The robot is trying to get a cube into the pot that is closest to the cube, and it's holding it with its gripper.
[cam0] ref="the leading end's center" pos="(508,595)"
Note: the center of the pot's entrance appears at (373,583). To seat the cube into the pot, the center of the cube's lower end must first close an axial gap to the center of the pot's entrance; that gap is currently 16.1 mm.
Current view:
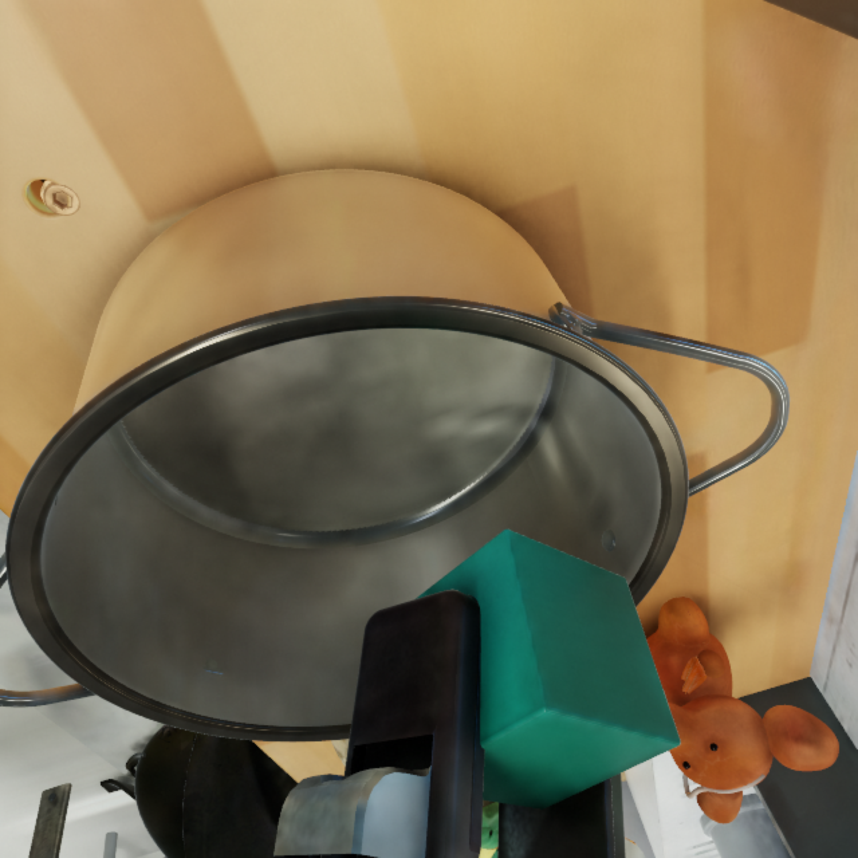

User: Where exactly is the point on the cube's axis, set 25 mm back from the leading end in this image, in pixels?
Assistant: (538,740)
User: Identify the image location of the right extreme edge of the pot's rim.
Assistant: (666,514)
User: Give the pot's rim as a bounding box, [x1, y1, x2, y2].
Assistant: [35, 331, 667, 733]
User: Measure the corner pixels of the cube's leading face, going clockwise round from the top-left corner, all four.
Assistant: (391,615), (505,525), (626,576), (510,651)
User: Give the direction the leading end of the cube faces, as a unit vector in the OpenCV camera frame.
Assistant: [-0.11, -0.72, 0.69]
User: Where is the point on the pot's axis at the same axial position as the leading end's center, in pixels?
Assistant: (385,655)
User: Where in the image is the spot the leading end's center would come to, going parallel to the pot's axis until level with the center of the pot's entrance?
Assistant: (486,525)
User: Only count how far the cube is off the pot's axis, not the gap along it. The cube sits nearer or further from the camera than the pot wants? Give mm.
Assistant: Nearer, 10 mm.
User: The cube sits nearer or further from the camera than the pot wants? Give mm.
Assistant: Nearer, 10 mm.
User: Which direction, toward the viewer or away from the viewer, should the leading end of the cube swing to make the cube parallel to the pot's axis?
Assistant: Away
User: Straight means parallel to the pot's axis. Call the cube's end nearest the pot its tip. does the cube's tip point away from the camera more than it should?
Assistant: no
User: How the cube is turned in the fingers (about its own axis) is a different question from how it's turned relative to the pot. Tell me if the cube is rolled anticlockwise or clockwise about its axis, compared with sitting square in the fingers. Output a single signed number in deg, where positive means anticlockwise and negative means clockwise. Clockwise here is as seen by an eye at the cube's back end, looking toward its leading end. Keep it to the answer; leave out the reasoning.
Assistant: 8
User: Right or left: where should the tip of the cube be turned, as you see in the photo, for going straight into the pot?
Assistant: left
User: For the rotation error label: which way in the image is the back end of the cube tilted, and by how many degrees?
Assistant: Left, 5°
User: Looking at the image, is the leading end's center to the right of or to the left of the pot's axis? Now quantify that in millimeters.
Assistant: Right, 24 mm
